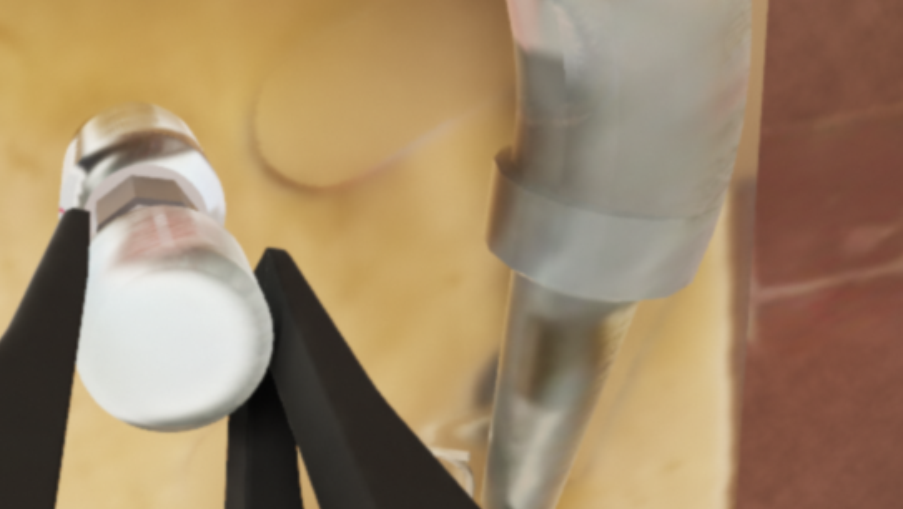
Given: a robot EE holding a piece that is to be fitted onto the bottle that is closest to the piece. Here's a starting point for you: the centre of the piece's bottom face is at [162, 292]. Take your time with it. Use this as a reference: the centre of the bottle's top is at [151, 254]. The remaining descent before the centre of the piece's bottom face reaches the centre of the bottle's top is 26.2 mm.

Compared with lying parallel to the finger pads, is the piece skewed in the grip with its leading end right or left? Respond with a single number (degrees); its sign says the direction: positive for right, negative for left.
+1
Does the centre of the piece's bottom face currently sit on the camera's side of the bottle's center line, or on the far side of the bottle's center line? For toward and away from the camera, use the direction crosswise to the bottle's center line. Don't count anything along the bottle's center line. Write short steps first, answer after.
Leading end at [162, 292], bottle at [151, 254]
Gap along the axis ≈ 26.2 mm
Pushed straight on, it lands at [150, 239]
Its miss has a component of 15.0 px towards the camera
Scale that way ≈ 5.4 px/mm
Offset = 15.0 / 5.4 = 2.8 mm
Answer: Camera's side
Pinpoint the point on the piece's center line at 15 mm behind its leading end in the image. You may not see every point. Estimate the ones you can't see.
[171, 331]
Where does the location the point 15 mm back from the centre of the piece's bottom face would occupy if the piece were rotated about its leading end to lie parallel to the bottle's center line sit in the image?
[170, 332]
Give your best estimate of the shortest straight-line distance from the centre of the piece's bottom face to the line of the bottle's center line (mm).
2.8
